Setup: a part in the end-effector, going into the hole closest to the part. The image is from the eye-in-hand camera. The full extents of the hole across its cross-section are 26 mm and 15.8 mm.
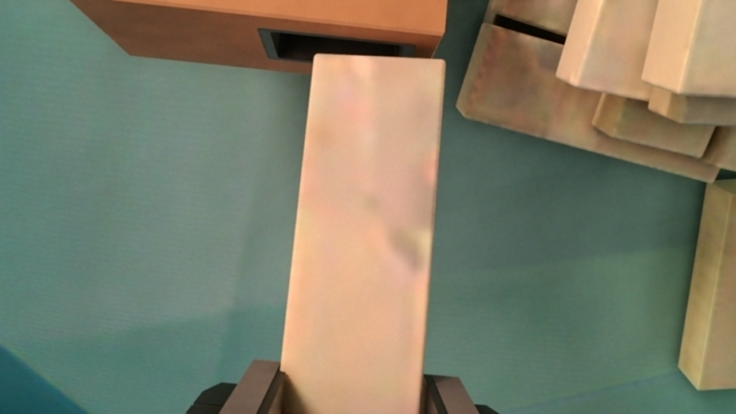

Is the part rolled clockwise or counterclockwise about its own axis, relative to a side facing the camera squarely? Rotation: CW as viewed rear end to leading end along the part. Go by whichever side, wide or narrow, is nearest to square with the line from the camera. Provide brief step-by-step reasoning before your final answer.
Across its leading end, its midline runs from [320, 67] to [444, 73]
Square to the camera, that would run from [319, 64] to [444, 75]
So it's rolled about 6° counterclockwise
Final answer: Counterclockwise

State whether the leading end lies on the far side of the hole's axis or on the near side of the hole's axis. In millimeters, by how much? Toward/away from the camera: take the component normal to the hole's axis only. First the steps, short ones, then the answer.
Leading end at [381, 70], hole at [337, 52]
Gap along the axis ≈ 4.2 mm
Pushed straight in, it lands at [383, 49]
Its miss has a component of 7.5 px to the near side
Scale that way ≈ 1.65 px/mm
Offset = 7.5 / 1.65 = 4.5 mm
Final answer: 4.5 mm to the near side

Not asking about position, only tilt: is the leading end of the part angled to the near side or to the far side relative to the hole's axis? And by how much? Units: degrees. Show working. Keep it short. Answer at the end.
Leading end at [381, 70]
50 mm back along its center line: [358, 326]
If it were straight, that would be at [358, 324]
The difference has a component of 3.0 px to the near side
At about 0.73 px/mm, that's 3.0 / 0.73 = 4.1 mm
Its rear end leans asin(4.1 / 50) = 5° that way, so its leading end points to the far side
Final answer: 5° to the far side

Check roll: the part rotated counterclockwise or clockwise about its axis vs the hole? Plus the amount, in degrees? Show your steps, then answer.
Across its leading end, its midline runs from [320, 67] to [444, 73]
Matched to the hole, that would run from [319, 63] to [443, 76]
So it's rolled about 9° counterclockwise
Final answer: 9° counterclockwise

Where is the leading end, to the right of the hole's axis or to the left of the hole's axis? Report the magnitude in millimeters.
9.3 mm right

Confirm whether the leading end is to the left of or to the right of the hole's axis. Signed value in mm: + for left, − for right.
-9.3

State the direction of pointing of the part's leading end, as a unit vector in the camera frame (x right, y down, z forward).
[0.09, -0.98, 0.15]

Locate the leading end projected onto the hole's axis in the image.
[335, 72]
